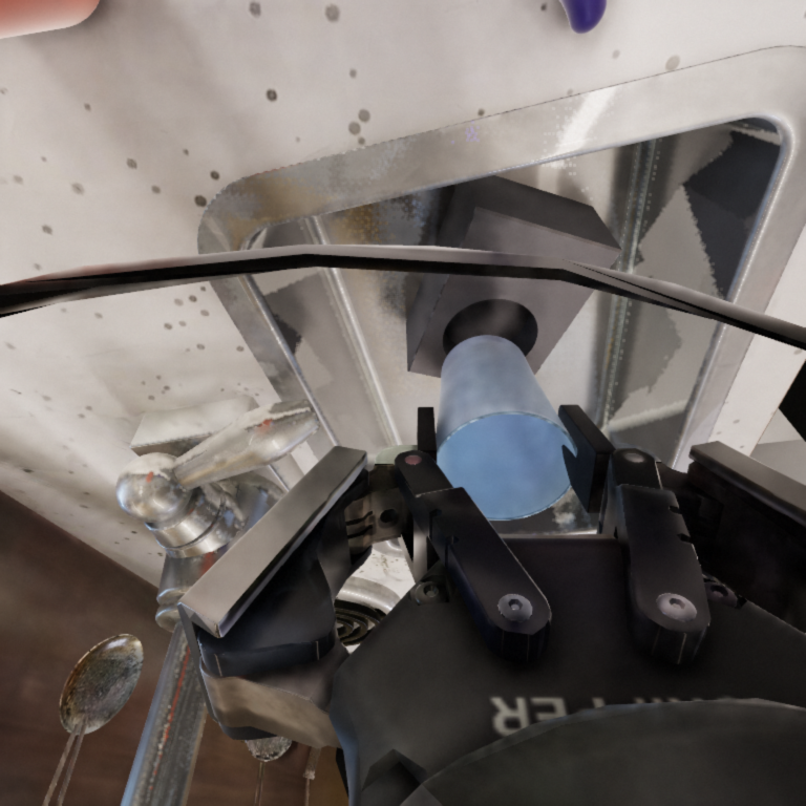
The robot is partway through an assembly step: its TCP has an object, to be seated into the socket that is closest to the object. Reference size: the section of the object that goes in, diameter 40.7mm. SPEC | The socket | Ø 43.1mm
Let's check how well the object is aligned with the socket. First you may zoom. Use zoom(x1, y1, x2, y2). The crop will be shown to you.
zoom(310, 250, 640, 580)
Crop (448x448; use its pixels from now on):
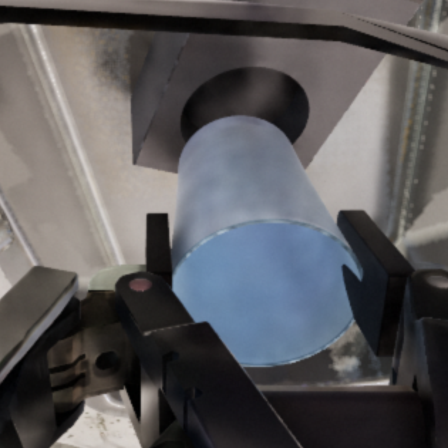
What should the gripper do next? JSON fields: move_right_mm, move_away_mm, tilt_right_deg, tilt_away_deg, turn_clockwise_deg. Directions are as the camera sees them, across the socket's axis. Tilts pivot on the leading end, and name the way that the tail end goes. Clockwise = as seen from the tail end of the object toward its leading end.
{"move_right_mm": 5.9, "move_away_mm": -9.3, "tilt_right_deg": -1, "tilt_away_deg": 14, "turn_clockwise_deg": 0}
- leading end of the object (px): [236, 166]
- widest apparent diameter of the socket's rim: 131 px
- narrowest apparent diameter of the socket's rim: 97 px
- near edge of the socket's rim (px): [233, 68]
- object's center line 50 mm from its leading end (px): [255, 258]
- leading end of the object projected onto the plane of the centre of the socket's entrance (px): [231, 144]
